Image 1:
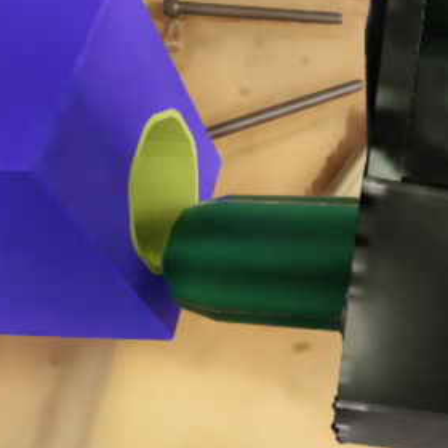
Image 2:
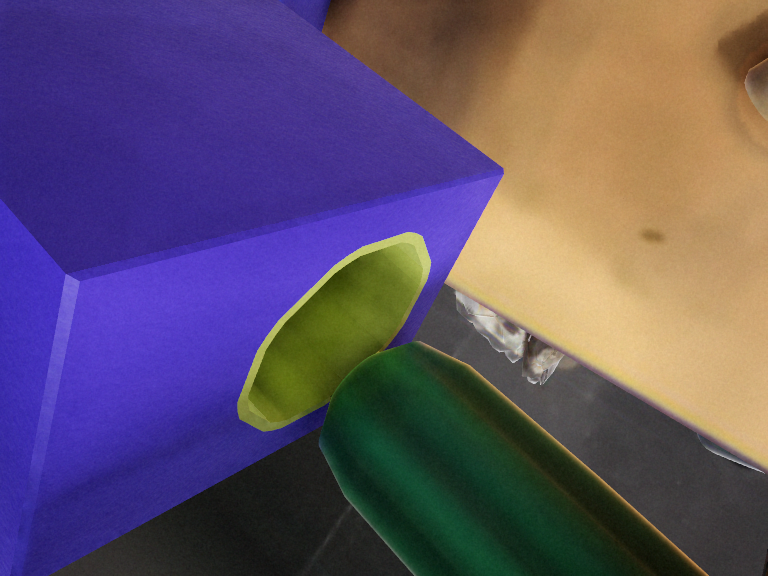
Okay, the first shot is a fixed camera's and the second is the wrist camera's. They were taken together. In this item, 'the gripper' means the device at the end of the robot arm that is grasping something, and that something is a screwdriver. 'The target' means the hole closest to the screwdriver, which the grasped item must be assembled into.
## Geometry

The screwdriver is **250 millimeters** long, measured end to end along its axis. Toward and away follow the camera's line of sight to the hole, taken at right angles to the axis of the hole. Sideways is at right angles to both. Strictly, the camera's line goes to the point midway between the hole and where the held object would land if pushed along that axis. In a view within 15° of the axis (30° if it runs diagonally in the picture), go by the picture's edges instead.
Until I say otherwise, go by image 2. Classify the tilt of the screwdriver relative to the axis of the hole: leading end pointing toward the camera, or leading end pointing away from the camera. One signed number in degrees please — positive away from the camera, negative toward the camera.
-1

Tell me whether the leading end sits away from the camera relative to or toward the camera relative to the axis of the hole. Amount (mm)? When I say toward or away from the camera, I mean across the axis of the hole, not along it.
11.4 mm away

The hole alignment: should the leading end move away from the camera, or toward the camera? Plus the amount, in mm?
11.4 mm toward
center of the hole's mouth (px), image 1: (166, 190)
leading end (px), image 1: (173, 254)
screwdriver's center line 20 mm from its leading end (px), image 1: (280, 260)
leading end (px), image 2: (358, 381)
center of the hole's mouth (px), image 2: (341, 335)
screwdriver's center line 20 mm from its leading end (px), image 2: (469, 491)
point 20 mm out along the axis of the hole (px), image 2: (463, 453)
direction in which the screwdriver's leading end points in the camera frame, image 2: [-0.69, -0.63, 0.36]
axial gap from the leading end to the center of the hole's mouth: 1.6 mm
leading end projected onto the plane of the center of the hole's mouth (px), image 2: (349, 373)
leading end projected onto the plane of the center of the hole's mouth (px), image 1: (164, 254)

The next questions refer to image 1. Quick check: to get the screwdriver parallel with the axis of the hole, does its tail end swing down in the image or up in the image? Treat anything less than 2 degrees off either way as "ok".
ok
